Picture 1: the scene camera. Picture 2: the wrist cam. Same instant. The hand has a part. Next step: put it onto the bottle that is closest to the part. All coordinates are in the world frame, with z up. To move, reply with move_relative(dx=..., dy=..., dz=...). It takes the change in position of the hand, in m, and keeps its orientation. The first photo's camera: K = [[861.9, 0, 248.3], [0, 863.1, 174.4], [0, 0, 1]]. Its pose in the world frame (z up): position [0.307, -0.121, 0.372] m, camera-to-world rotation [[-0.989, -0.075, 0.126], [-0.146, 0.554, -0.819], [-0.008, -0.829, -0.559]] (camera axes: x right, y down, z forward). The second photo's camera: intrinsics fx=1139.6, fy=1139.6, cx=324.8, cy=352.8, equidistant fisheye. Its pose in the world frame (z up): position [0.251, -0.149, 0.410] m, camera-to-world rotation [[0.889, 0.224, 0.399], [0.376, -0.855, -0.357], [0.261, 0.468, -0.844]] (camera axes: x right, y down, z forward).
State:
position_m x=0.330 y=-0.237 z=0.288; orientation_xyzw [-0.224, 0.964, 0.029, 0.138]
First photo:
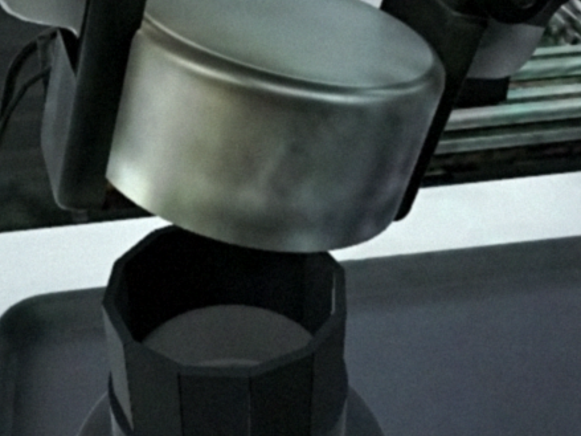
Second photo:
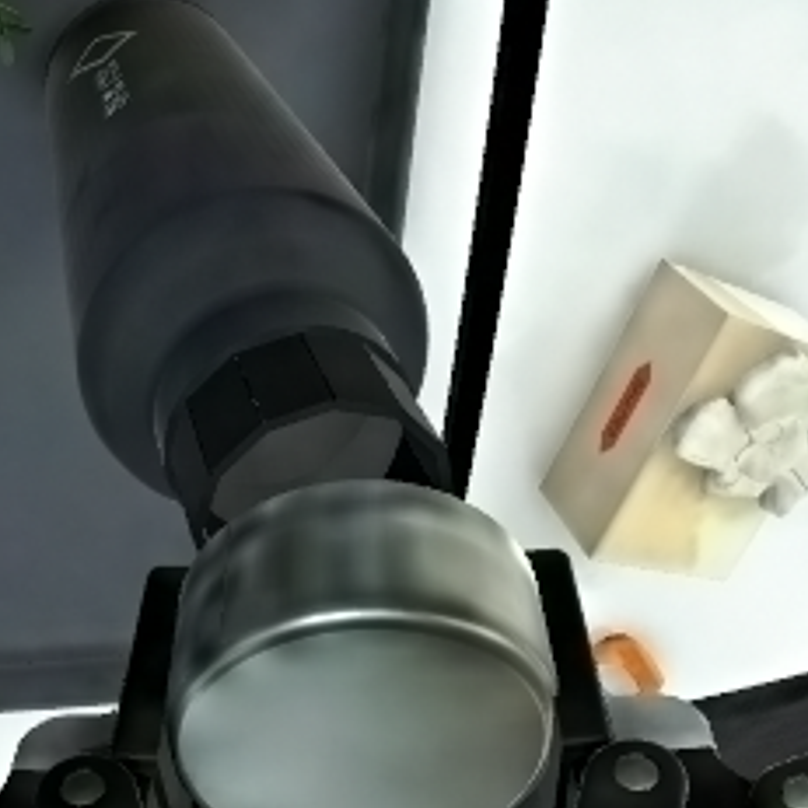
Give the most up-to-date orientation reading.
[-0.224, 0.964, 0.029, 0.138]
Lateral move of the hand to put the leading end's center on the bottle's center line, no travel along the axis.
move_relative(dx=0.004, dy=-0.002, dz=0.000)
